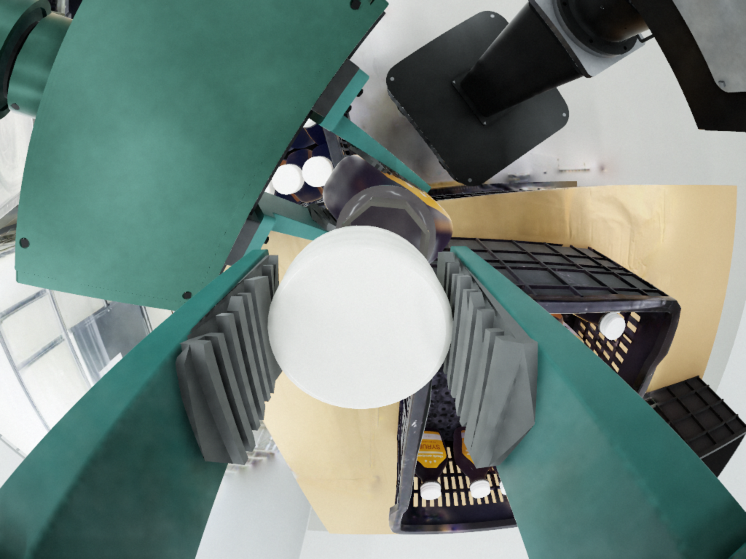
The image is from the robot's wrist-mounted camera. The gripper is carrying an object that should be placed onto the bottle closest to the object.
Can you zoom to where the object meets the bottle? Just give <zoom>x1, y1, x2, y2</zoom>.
<zoom>260, 120, 560, 420</zoom>
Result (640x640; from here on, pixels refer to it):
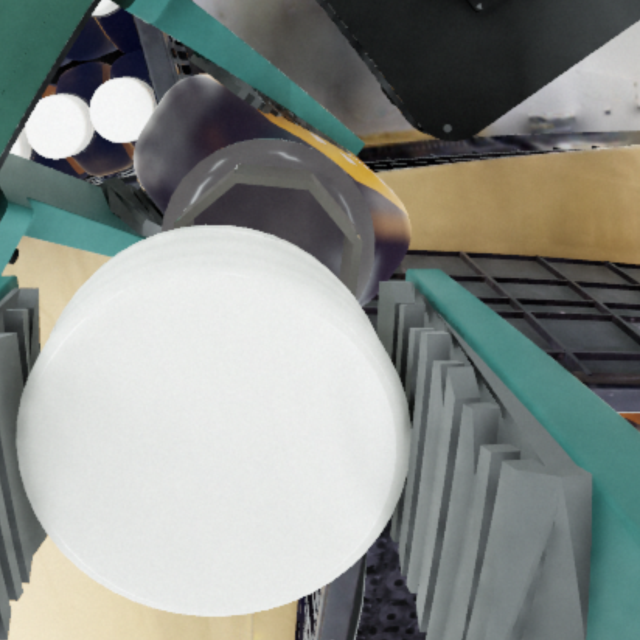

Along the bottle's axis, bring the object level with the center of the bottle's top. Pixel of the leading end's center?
(237, 298)

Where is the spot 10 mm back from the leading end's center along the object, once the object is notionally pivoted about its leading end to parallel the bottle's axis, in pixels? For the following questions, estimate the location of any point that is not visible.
(202, 426)

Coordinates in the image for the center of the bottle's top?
(265, 270)

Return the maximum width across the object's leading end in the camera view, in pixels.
323

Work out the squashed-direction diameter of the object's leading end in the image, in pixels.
298

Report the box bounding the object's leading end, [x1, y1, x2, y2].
[51, 224, 374, 523]

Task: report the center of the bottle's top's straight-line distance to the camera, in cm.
11.2 cm

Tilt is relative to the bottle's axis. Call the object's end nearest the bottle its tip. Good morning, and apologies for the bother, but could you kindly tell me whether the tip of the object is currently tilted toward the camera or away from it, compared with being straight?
Away

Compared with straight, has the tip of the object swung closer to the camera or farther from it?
farther

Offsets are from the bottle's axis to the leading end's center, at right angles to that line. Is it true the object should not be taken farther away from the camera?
Yes

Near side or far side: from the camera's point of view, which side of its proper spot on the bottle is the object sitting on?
Far side

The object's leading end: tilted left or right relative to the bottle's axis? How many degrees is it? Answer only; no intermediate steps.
6° left

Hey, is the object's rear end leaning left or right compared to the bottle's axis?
Right

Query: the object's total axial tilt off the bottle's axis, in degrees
6
